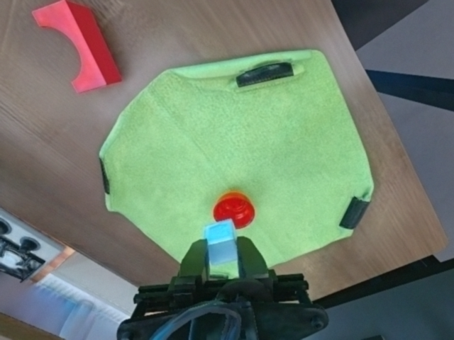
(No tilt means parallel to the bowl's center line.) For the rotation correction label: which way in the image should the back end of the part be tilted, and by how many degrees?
Left, 4°
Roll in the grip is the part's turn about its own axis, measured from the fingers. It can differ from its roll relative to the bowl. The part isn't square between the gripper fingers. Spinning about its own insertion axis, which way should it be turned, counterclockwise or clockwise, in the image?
clockwise
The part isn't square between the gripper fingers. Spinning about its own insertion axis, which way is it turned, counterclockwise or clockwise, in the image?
counterclockwise
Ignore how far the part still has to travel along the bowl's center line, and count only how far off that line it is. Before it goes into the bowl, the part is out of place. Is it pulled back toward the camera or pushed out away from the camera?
Pulled back
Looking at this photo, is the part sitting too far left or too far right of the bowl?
It's sitting too far left.
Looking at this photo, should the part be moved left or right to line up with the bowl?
It should be moved right.
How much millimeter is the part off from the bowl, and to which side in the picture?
11.5 mm to the left
